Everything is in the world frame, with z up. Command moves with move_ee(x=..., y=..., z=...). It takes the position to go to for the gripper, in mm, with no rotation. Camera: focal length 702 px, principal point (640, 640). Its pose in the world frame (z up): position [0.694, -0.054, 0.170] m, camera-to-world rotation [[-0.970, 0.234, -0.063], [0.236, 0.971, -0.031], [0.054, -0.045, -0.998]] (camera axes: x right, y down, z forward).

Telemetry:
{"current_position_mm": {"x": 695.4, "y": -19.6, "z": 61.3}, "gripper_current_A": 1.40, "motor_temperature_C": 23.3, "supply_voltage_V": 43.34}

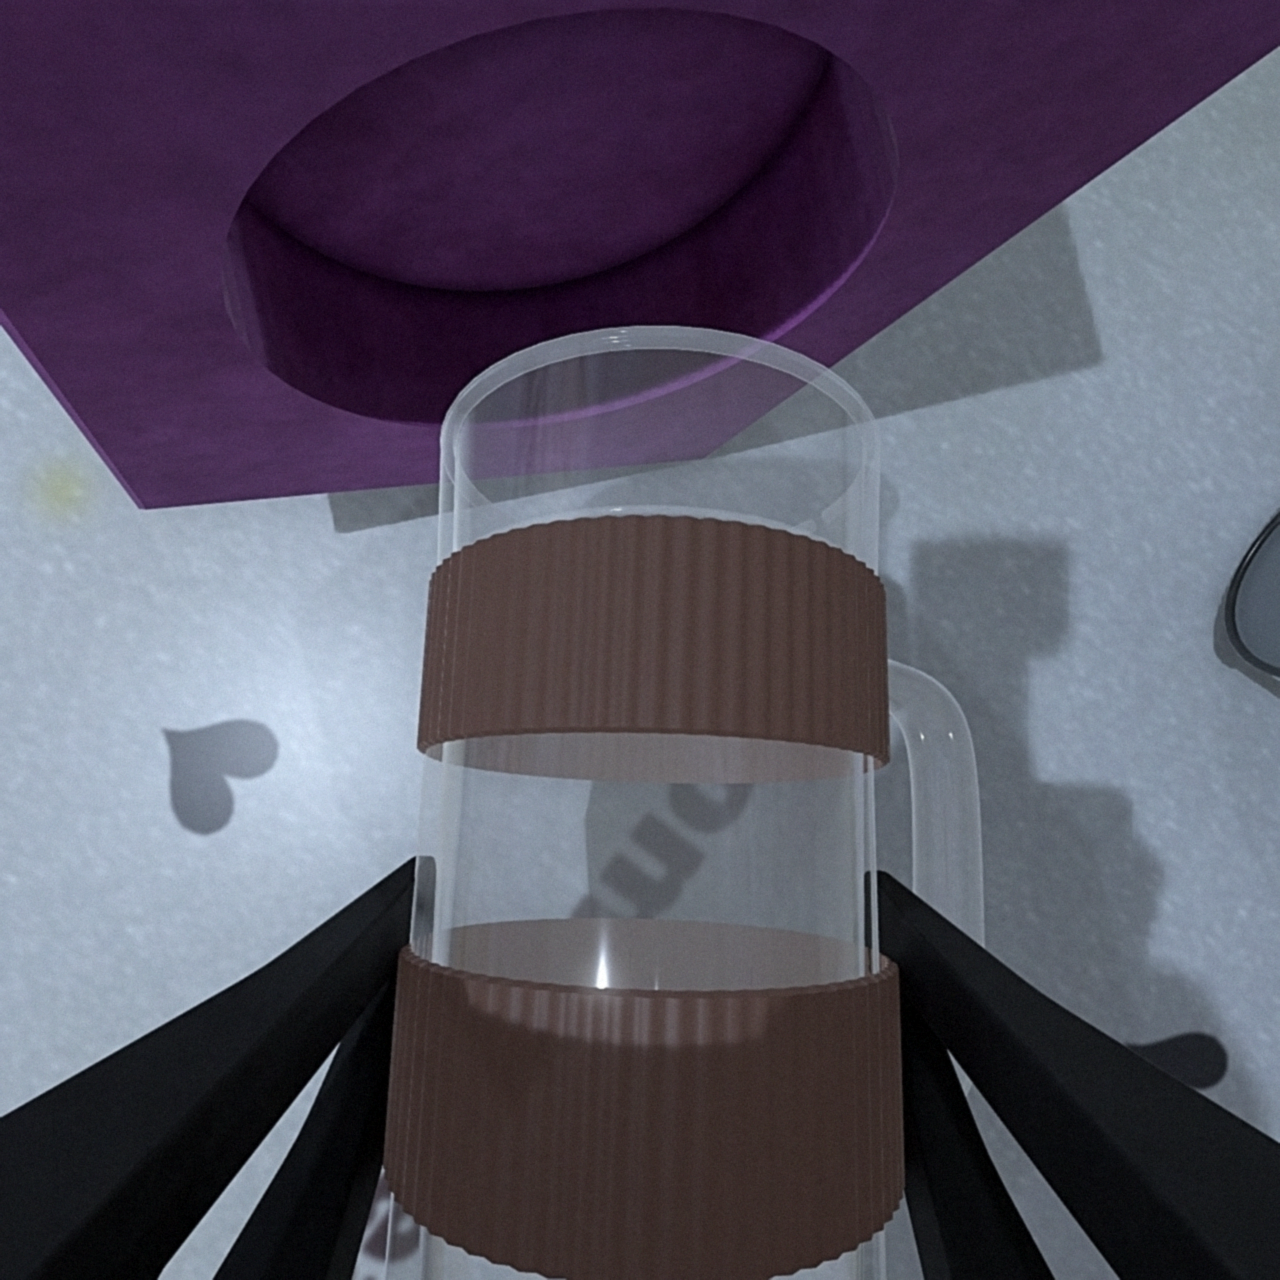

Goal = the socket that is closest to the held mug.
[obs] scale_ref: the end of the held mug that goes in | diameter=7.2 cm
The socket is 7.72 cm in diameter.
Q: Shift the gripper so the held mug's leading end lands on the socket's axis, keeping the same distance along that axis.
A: move_ee(x=705.4, y=-19.7, z=94.0)
